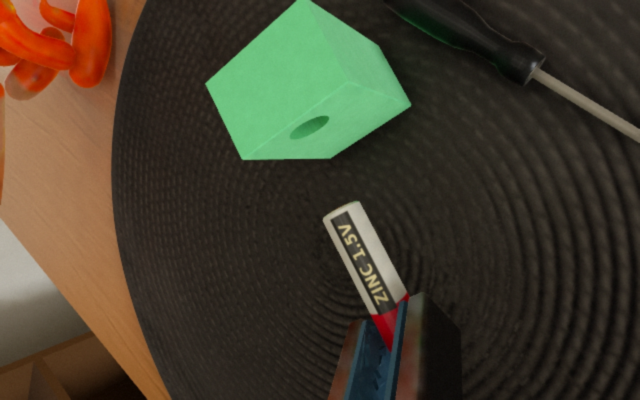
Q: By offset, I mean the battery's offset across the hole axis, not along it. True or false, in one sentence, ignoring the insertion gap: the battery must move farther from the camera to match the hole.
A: False, it must not move farther from the camera.

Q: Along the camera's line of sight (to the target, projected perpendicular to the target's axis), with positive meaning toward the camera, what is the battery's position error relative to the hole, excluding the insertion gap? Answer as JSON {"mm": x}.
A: {"mm": -6}

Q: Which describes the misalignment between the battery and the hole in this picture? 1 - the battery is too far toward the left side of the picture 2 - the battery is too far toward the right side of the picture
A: 1

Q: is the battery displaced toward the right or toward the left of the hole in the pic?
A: toward the left
